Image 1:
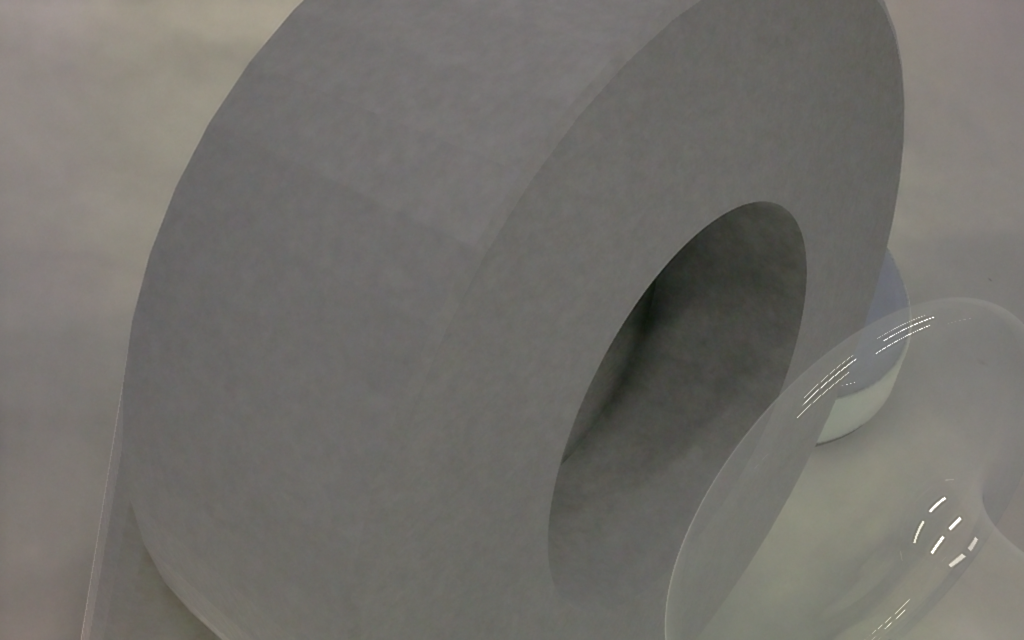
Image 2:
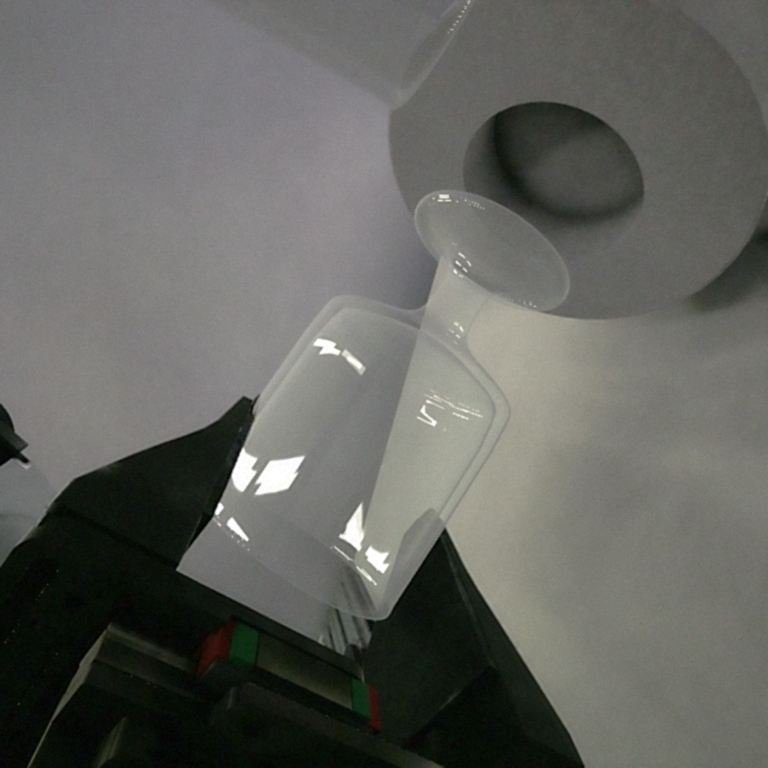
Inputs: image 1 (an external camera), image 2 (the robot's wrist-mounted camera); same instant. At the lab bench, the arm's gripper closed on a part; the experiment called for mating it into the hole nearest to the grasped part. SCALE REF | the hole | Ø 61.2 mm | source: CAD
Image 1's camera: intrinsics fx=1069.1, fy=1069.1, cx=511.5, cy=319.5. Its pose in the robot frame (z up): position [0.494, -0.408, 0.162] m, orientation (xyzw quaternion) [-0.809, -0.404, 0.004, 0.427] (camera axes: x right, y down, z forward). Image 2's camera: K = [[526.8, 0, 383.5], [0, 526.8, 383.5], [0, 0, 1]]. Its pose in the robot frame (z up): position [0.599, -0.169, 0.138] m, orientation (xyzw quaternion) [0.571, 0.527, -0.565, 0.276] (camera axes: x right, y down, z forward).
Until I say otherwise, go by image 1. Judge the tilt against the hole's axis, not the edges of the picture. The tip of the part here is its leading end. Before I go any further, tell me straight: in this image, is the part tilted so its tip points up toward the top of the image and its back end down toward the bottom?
Yes

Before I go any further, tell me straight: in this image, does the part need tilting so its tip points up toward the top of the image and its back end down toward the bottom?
No

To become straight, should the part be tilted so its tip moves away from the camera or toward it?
It should be tilted so its tip moves toward the camera.

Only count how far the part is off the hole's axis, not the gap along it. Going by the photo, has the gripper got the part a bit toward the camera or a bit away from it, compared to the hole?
A bit toward the camera, 9 mm.
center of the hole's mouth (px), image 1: [691, 413]
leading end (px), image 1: [848, 507]
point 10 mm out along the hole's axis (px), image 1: [754, 446]
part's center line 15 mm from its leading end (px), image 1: [953, 589]
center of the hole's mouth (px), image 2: [546, 191]
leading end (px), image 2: [492, 249]
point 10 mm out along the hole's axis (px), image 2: [534, 210]
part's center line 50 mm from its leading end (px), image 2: [409, 374]
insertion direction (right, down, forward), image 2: [0.50, -0.77, 0.40]
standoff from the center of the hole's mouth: 26 mm
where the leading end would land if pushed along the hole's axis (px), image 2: [523, 199]
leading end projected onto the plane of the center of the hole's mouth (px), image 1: [662, 411]
